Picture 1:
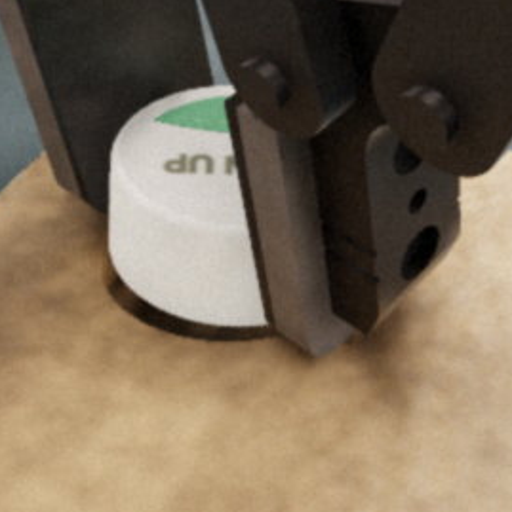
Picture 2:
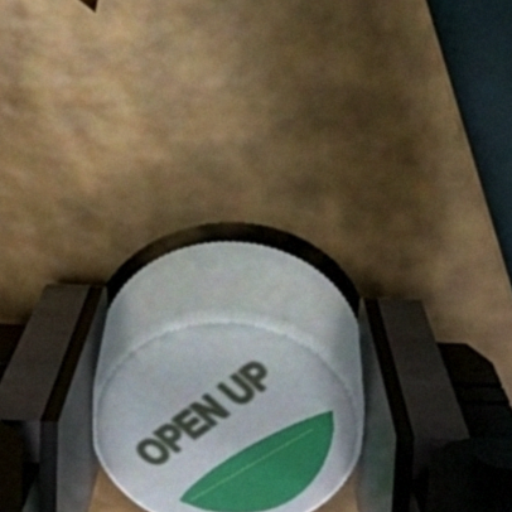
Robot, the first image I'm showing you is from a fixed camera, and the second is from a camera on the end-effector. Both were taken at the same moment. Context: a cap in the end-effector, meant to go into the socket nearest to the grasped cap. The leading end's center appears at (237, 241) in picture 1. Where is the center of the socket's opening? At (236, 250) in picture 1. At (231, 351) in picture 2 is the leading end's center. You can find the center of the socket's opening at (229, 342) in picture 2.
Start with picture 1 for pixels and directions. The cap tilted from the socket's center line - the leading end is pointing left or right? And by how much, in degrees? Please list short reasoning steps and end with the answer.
Leading end at (237, 241)
10 mm back along its center line: (241, 176)
If it were straight, that would be at (236, 175)
The difference has a component of 4.9 px right
At about 8.45 px/mm, that's 4.9 / 8.45 = 0.6 mm
Its back end leans asin(0.6 / 10) = 3° that way, so its leading end points left
=> 3 degrees left

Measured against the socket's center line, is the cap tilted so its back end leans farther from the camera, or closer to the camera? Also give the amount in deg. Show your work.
If it were straight, the cap would be seen about 53° from end-on
It's seen about 51° from end-on
Its back end leans 53 - 51 = 2° closer to the camera, so its leading end points farther from the camera
=> 2 degrees closer

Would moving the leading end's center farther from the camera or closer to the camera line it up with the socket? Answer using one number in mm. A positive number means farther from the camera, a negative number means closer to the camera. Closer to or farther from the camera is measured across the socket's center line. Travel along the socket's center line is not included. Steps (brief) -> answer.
Picture 1: leading end at (237, 241), socket at (236, 250)
Picture 2: leading end at (231, 351), socket at (229, 342)
Let g be the gap along the axis, d the offset away from picture 1's camera, and s the offset to the right in picture 1
s ≈ 0.2 mm
In picture 1 it looks 1.1 mm out along the axis: 0.79 g + 0.61 d = 1.1
In picture 2 it looks 0.2 mm across the axis (right is positive): 0.67 d - 0.74 s = 0.2
Solving: g = 1.0 mm, d = 0.5 mm
=> -0.5
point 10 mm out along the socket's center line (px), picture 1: (235, 184)
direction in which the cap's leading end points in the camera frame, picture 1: [-0.12, 0.83, 0.54]
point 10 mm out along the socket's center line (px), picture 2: (230, 396)
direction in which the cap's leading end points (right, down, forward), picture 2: [0.04, -0.40, 0.92]
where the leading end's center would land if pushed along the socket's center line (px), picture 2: (231, 346)
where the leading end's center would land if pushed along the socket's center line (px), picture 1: (237, 247)
